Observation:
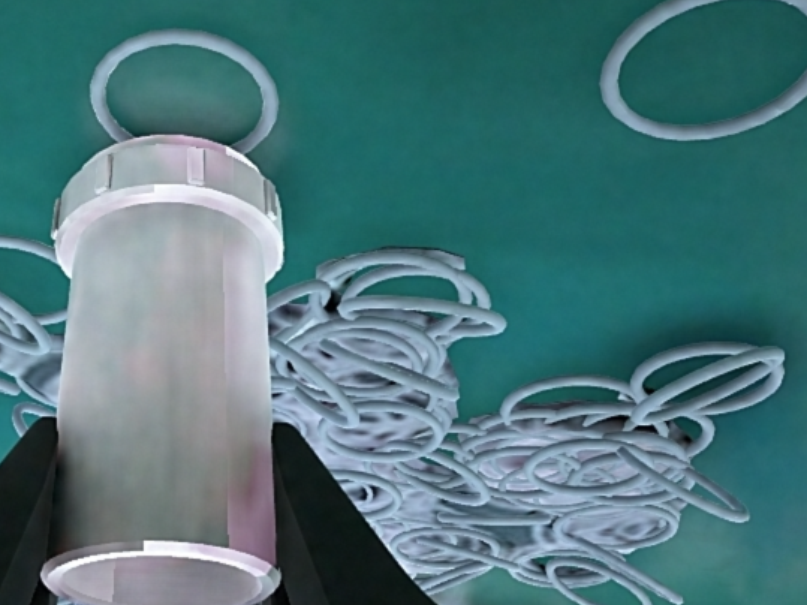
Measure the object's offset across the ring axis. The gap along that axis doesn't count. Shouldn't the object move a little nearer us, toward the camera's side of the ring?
Yes

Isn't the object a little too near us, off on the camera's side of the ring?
No

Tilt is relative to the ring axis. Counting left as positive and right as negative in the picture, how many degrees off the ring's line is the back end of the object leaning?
-5°

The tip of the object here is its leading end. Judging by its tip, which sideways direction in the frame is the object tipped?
Left
